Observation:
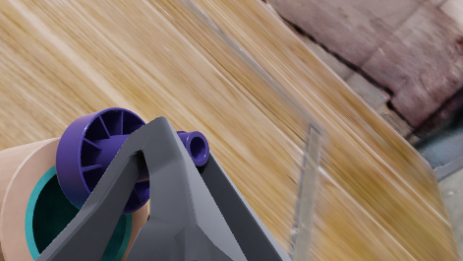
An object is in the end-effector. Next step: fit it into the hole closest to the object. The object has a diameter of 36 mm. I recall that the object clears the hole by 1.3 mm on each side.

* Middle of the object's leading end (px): [93, 164]
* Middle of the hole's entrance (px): [82, 220]
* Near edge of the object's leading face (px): [52, 165]
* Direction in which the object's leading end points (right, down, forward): [-0.72, 0.19, 0.67]
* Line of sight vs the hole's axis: 32.8°
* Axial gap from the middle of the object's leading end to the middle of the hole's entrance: 4.1 mm
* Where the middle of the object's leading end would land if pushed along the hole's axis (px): [87, 165]

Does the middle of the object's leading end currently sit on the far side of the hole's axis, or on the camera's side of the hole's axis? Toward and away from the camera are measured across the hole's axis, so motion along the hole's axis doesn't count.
Far side

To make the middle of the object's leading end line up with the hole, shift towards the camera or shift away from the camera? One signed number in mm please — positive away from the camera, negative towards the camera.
-3.3

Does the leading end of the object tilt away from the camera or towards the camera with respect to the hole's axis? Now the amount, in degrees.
4.3° towards

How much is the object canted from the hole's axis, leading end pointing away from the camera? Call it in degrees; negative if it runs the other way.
-4.3

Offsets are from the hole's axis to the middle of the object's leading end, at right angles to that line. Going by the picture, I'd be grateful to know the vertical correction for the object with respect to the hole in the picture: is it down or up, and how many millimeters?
Down, 19.2 mm

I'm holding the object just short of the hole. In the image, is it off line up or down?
up
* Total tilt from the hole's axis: 4.3°
